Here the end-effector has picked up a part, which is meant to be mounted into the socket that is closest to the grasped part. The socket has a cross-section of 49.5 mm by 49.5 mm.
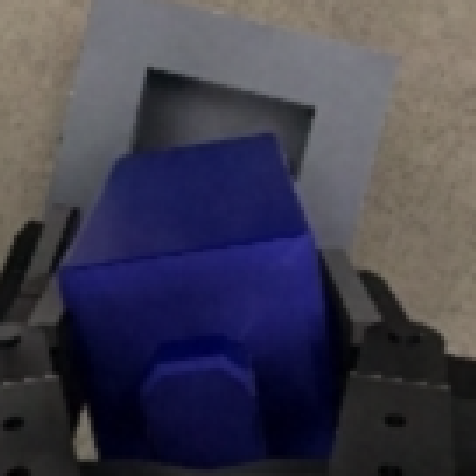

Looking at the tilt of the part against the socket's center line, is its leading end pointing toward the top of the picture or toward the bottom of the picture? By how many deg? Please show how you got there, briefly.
Leading end at [208, 219]
50 mm back along its center line: [206, 298]
If it were straight, that would be at [205, 266]
The difference has a component of 32.8 px toward the bottom of the picture
At about 4.66 px/mm, that's 32.8 / 4.66 = 7.0 mm
Its rear end leans asin(7.0 / 50) = 8° that way, so its leading end points toward the top of the picture
Final answer: Up, 8 degrees
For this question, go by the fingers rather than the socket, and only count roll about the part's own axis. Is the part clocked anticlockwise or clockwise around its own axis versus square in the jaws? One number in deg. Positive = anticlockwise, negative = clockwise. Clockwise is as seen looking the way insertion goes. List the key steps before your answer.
Across its leading end, its midline runs from [131, 231] to [287, 207]
Square in the fingers, that would run from [129, 219] to [288, 219]
So it's rolled about 9° anticlockwise
Final answer: +9
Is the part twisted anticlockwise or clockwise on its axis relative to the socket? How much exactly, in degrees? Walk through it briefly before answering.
Across its leading end, its midline runs from [131, 231] to [287, 207]
Matched to the socket, that would run from [131, 201] to [285, 237]
So it's rolled about 23° anticlockwise
Final answer: Anticlockwise, 23 degrees
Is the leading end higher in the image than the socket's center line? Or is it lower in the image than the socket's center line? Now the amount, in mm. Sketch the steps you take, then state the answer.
Leading end at [208, 219], socket at [211, 170]
Gap along the axis ≈ 5.1 mm
Pushed straight in, it lands at [209, 216]
Its miss has a component of 45.6 px toward the bottom of the picture
Scale that way ≈ 3.46 px/mm
Offset = 45.6 / 3.46 = 13.2 mm
Final answer: Lower, 13.2 mm
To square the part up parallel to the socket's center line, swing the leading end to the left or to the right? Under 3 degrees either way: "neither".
neither
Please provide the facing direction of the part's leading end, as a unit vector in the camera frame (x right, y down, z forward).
[0.02, -0.21, 0.98]
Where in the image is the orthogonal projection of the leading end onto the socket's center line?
[211, 172]
